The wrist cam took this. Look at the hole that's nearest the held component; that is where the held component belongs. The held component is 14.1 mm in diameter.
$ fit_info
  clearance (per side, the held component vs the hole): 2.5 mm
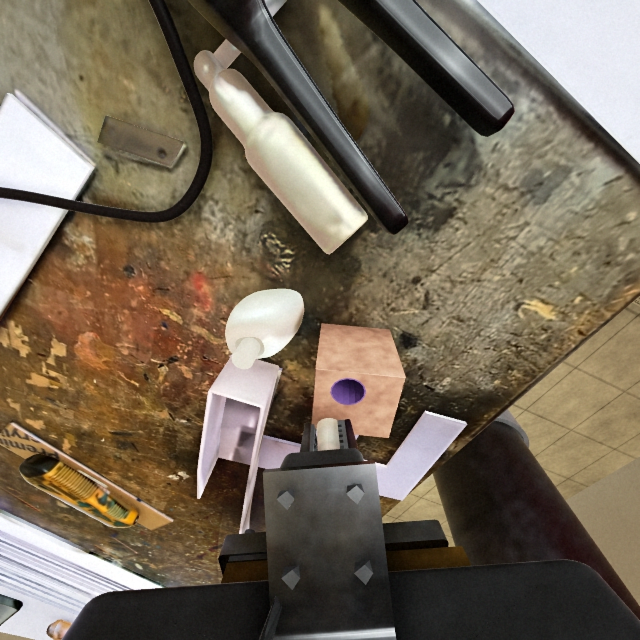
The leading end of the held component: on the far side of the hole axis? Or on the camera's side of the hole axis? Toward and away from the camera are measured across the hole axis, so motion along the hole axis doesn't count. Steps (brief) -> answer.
Leading end at [328, 426], hole at [348, 391]
Gap along the axis ≈ 11.4 mm
Pushed straight in, it lands at [329, 412]
Its miss has a component of 20.6 px away from the camera
Scale that way ≈ 1.21 px/mm
Offset = 20.6 / 1.21 = 17.0 mm
Answer: far side
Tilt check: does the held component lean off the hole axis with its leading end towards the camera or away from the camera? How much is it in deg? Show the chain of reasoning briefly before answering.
If it were straight, the held component would be seen about 50° from end-on
It's seen about 47° from end-on
Its back end leans 50 - 47 = 3° towards the camera, so its leading end points away from the camera
Answer: away, 3°
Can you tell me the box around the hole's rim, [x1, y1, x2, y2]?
[332, 379, 364, 403]
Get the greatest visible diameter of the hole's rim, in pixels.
32 px
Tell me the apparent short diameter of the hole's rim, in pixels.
24 px
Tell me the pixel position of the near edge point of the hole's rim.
[348, 379]
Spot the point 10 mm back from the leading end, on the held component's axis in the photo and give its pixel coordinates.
[329, 441]
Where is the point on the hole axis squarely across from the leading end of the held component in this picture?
[348, 406]
